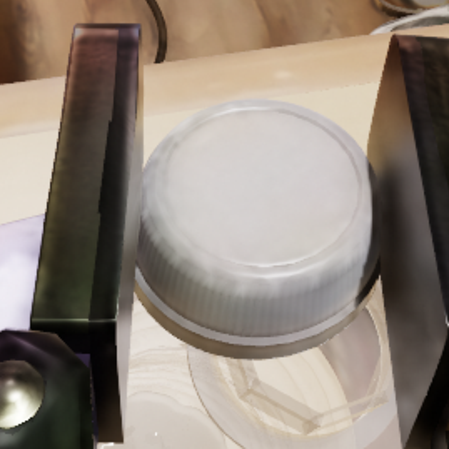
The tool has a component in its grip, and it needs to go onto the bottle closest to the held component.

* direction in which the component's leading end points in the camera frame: [-0.05, 0.72, 0.69]
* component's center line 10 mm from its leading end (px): (259, 190)
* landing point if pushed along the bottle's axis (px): (227, 283)
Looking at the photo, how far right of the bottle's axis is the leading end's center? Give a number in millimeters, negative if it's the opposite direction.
-12
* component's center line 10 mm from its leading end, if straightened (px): (273, 210)
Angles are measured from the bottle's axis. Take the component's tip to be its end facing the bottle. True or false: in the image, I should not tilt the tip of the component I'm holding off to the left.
False
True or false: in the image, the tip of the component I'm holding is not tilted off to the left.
True
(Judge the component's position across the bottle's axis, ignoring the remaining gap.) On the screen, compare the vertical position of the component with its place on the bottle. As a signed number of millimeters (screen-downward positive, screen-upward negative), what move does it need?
+4 mm
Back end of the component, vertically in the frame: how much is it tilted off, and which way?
13.6°, up
